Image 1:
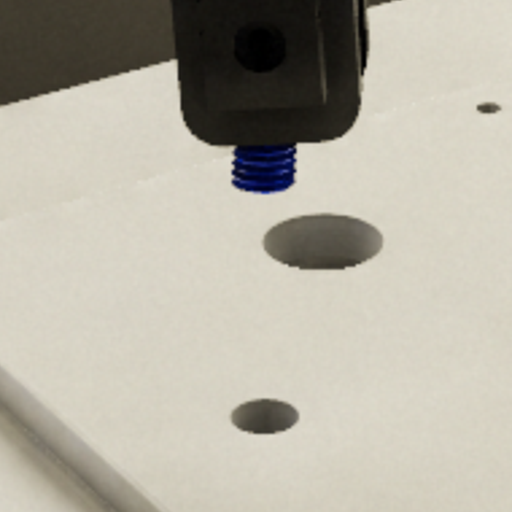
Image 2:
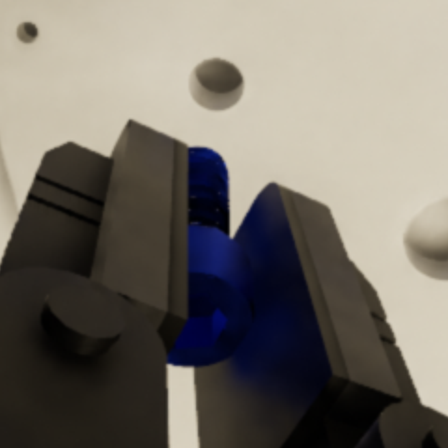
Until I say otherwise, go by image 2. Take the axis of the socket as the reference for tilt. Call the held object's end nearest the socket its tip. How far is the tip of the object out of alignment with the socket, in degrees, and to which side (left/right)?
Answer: 6 degrees, left
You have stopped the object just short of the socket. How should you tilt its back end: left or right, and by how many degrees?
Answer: Left, 6°
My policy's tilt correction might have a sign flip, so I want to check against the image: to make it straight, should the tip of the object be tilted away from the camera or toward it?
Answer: The tip should be tilted away from the camera.
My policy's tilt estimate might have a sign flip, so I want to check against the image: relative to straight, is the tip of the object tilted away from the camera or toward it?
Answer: The tip is tilted toward the camera.
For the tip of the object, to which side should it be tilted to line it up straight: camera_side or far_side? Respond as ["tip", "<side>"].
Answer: ["tip", "far_side"]
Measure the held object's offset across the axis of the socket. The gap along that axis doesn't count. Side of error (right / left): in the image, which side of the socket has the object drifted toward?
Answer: Right
